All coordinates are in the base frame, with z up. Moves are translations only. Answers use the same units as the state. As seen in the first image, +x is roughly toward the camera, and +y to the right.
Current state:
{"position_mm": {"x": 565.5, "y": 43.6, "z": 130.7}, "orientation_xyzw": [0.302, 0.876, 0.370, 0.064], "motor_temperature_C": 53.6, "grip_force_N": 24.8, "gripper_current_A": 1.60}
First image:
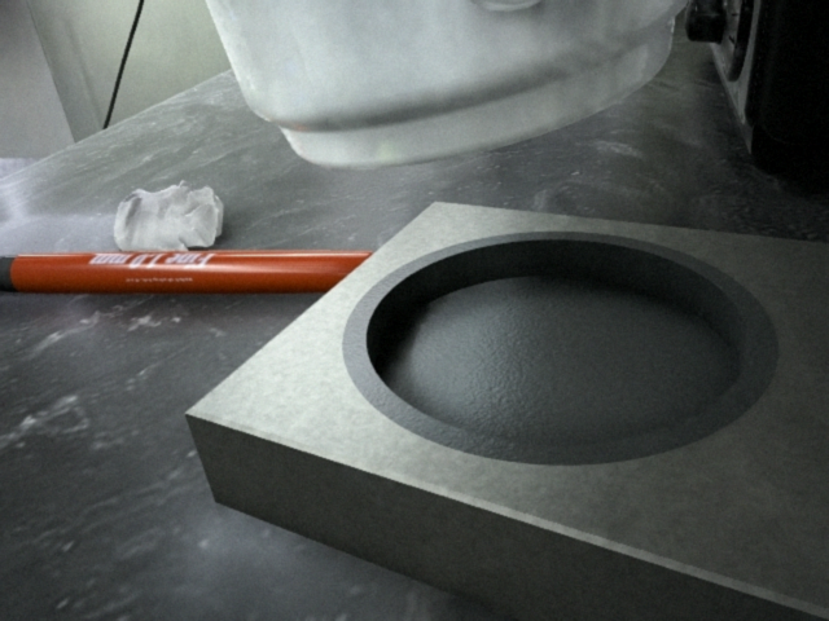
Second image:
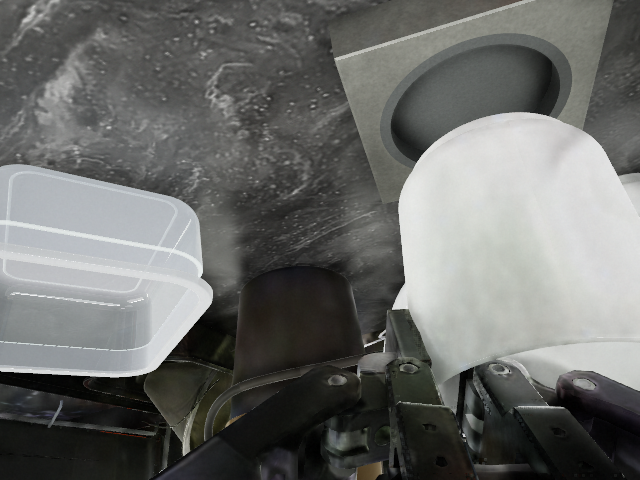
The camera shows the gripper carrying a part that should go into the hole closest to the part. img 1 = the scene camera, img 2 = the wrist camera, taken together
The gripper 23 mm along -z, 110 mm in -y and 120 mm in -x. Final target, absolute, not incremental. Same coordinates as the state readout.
{"x": 445.5, "y": -66.4, "z": 107.7}
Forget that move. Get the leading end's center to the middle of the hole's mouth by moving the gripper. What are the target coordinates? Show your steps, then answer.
Now at {"x": 565.5, "y": 43.6, "z": 130.7}
Move by {"x": 1.2, "y": 13.2, "z": -46.1}
x: 565.5 + 1.2 = 566.7
y: 43.6 + 13.2 = 56.8
z: 130.7 - 46.1 = 84.6
=> {"x": 566.7, "y": 56.8, "z": 84.6}
